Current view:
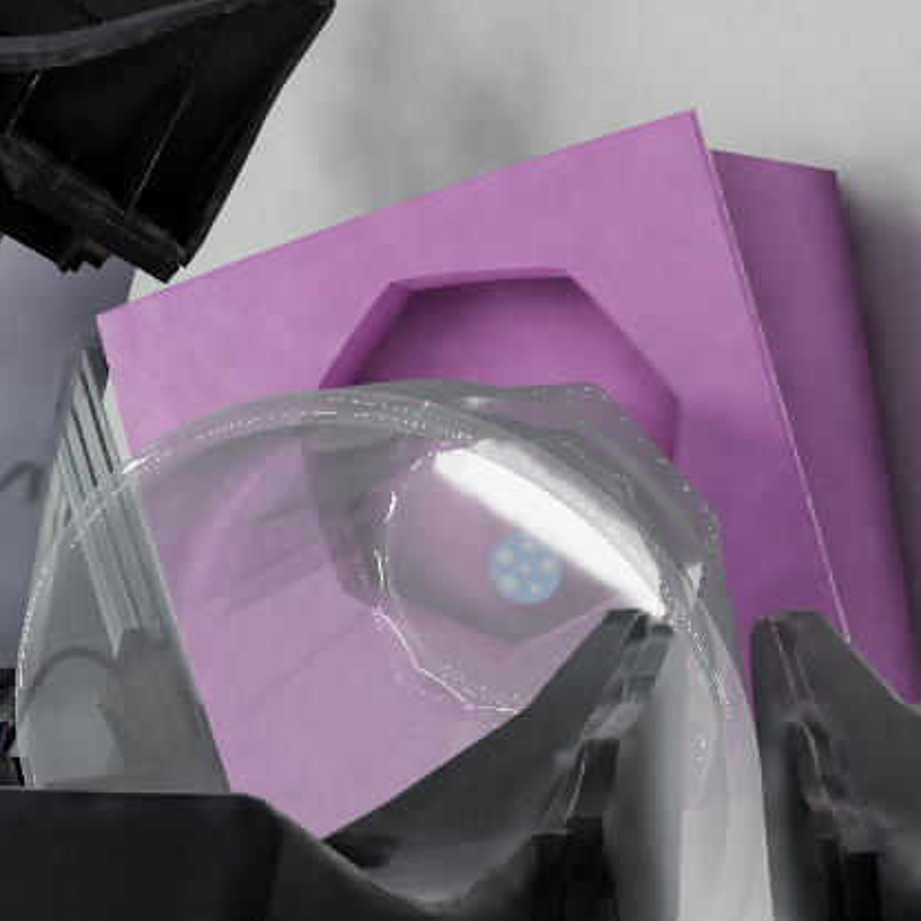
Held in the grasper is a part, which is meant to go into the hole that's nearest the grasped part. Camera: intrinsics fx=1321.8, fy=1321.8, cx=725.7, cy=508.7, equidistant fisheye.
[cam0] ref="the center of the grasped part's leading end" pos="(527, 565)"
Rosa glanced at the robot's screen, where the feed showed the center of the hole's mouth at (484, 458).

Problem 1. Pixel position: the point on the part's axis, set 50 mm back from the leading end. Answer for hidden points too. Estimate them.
(451, 666)

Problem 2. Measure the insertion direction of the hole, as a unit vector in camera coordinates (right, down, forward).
[0.06, -0.07, 1.00]

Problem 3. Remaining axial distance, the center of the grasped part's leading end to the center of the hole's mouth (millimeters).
Can't tell exactly from nearly end-on: roughly 0 to 22 mm. A look from the side would settle it.

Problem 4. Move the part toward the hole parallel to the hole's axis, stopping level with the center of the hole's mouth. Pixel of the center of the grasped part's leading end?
(534, 561)

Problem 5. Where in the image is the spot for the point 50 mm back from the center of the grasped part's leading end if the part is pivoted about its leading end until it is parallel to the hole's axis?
(448, 609)

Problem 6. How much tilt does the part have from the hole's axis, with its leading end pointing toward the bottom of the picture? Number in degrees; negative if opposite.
-9

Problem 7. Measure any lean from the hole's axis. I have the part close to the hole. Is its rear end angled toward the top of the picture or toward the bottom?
Bottom

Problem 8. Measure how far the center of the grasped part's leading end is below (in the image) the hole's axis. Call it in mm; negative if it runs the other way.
+17.7

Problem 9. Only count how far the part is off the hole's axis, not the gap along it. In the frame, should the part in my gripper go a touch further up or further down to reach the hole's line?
up

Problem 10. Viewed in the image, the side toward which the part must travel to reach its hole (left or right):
Left

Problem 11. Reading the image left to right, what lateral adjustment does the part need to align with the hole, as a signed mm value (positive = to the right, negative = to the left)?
-8.7 mm
